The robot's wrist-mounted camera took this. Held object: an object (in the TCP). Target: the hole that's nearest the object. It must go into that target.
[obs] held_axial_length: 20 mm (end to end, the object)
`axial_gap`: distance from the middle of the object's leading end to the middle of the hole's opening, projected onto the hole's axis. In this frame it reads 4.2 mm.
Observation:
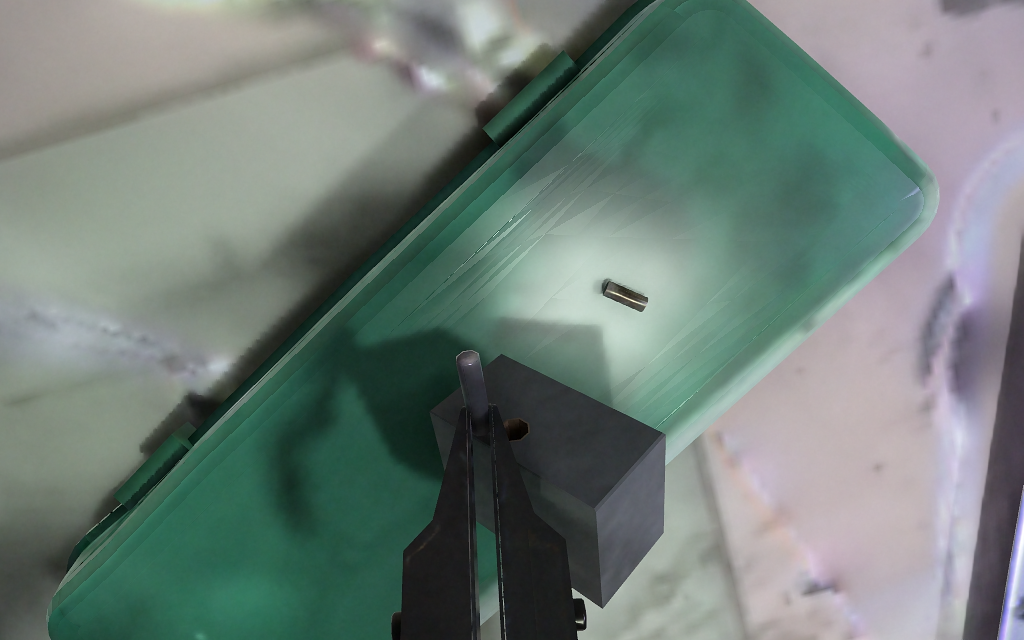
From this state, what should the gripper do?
Move the object 7 mm right and 2 mm away from the camera. Then push it straight in.
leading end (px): (481, 428)
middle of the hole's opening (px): (513, 429)
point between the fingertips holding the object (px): (479, 400)
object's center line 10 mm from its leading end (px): (474, 394)
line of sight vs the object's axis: 45°
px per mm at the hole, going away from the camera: 3.3
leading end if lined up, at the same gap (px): (511, 415)
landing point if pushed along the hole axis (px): (484, 442)
